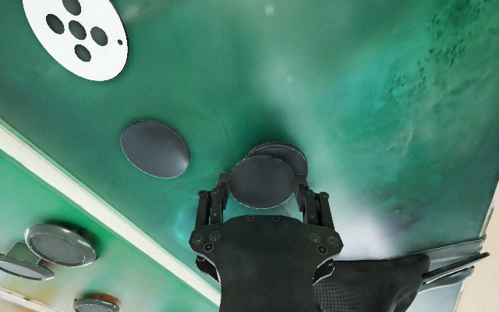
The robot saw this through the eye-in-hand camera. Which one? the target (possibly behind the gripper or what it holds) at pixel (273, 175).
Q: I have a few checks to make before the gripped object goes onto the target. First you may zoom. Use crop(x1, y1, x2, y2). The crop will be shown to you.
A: crop(180, 80, 360, 260)
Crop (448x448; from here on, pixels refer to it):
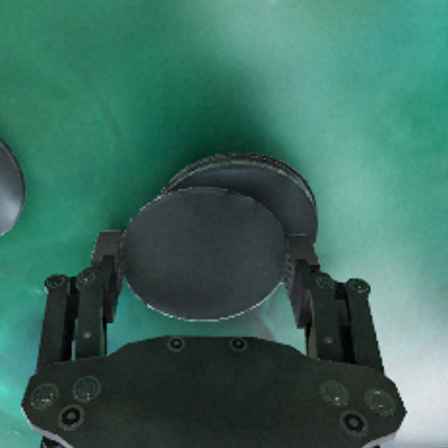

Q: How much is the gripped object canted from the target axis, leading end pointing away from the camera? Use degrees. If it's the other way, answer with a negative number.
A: 1

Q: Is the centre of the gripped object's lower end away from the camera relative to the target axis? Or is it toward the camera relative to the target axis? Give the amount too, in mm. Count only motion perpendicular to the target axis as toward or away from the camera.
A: 5.1 mm away

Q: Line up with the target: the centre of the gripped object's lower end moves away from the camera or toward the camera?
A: Toward
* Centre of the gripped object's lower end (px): (203, 257)
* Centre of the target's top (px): (233, 238)
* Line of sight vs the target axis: 40 degrees
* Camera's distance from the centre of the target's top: 17.4 cm
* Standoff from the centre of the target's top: 4.1 mm
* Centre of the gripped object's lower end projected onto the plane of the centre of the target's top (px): (202, 250)
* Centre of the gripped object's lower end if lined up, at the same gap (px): (234, 245)
